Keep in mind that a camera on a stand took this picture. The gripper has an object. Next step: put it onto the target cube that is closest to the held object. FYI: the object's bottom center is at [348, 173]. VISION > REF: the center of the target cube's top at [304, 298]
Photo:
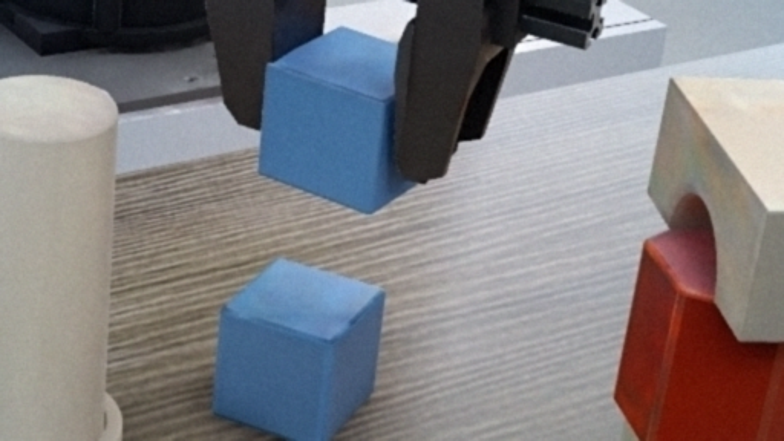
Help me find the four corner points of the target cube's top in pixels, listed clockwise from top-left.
[217, 308], [277, 254], [388, 288], [334, 345]
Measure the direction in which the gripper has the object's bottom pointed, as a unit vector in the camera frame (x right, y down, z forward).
[-0.11, 0.88, 0.47]
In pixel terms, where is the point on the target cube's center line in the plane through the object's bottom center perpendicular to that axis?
[318, 164]
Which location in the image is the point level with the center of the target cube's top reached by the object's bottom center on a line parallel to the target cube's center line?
[334, 306]
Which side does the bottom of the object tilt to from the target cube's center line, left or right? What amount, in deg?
0°
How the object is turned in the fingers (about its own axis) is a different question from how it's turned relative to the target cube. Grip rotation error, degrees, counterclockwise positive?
-7°
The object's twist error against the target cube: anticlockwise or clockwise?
The twist error is clockwise.
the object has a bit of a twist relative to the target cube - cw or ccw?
cw
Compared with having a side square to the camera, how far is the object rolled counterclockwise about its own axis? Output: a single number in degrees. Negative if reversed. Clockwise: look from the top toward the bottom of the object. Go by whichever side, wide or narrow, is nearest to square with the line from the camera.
-30
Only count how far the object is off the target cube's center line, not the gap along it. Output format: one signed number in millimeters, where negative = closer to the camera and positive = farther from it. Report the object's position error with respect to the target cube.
-2.5
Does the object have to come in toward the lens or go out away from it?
out
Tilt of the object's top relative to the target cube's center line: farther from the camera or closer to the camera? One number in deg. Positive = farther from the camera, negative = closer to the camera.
-1
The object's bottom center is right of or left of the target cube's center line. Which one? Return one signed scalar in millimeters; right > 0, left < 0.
6.9
